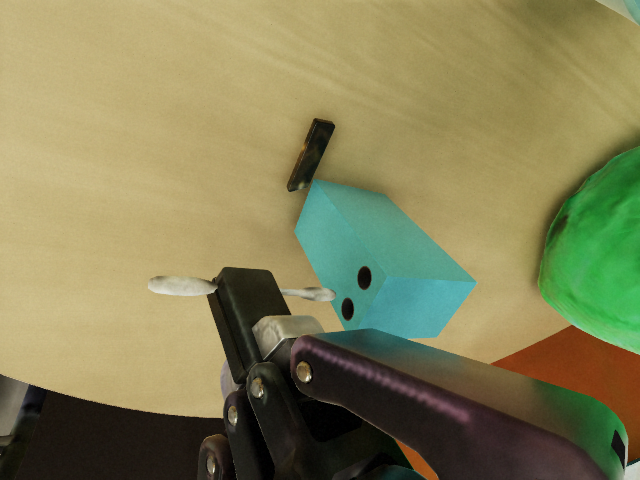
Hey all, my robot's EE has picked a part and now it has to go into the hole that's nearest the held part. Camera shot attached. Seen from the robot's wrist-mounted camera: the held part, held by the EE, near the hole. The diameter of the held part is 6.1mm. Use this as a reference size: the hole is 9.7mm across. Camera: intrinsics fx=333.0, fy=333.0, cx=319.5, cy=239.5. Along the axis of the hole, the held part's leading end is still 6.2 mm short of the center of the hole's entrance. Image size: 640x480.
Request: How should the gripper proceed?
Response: Tilt the part's tail end 15° away from the camera, pivoting on its leading end. Move the part 6 mm down in the image and 2 mm toward the camera. Then slide it straight in.
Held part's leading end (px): [334, 295]
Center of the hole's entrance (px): [347, 309]
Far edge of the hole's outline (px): [341, 308]
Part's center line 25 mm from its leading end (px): [293, 292]
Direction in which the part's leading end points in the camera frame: [0.72, 0.16, 0.68]
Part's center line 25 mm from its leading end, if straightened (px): [285, 293]
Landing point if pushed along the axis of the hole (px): [345, 295]
